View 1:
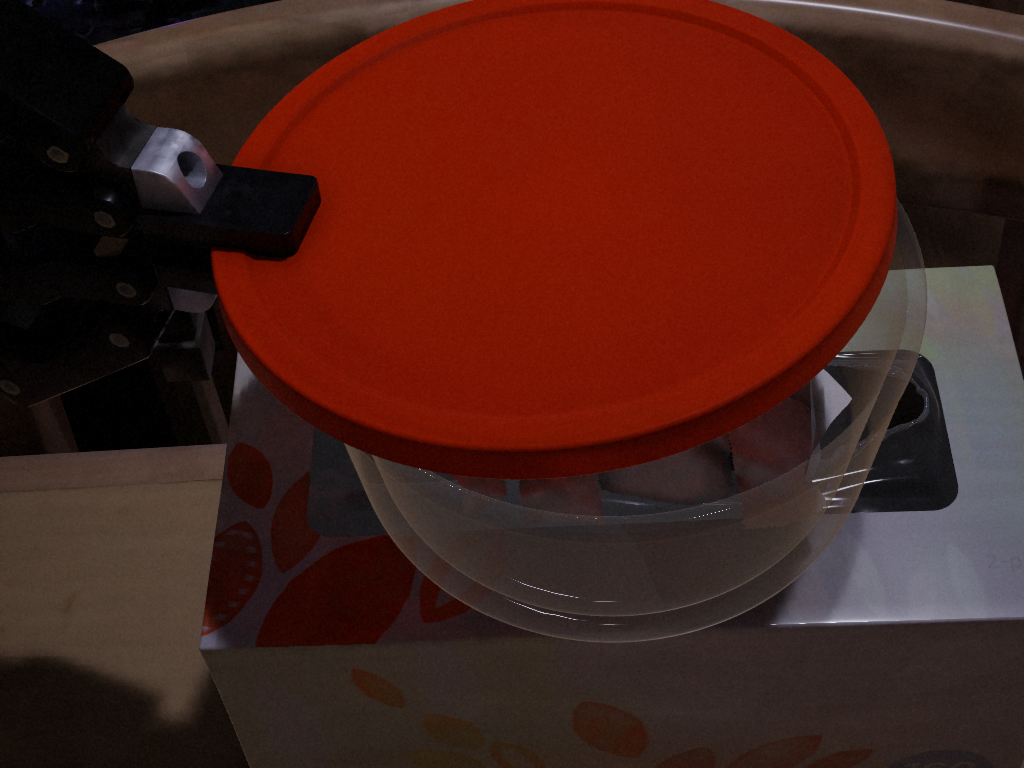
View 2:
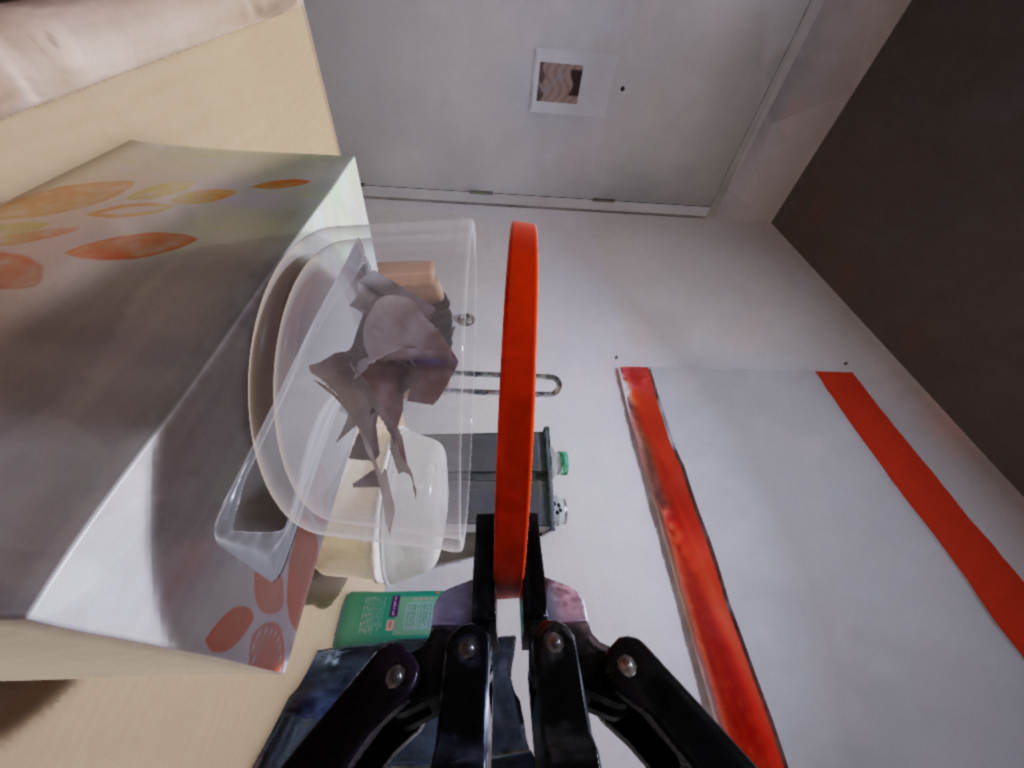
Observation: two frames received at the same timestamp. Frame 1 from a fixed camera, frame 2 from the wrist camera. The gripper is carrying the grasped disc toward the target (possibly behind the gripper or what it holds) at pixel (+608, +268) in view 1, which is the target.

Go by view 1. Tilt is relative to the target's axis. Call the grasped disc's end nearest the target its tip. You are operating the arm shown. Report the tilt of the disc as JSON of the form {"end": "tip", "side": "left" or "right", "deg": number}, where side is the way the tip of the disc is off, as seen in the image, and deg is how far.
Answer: {"end": "tip", "side": "right", "deg": 4}

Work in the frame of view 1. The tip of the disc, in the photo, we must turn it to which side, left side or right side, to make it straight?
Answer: left

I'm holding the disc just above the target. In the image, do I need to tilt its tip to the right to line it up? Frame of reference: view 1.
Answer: No

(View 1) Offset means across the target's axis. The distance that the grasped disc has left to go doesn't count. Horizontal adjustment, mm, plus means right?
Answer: 13.7 mm

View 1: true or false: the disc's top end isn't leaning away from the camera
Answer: false

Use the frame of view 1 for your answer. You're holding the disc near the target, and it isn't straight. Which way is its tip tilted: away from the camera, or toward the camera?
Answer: toward

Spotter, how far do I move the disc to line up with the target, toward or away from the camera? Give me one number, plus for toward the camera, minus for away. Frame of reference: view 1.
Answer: +2.3 mm

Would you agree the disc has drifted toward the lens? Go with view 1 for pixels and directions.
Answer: No

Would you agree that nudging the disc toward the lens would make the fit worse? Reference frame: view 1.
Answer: No
